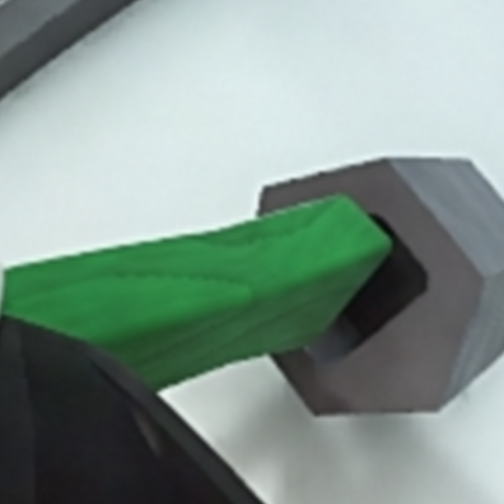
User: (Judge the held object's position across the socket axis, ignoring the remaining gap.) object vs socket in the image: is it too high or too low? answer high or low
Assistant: high

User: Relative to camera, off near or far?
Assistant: Near

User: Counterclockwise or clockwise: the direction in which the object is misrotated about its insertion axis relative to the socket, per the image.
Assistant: counterclockwise

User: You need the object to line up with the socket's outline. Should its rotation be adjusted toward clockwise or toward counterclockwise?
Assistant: It should be adjusted toward clockwise.
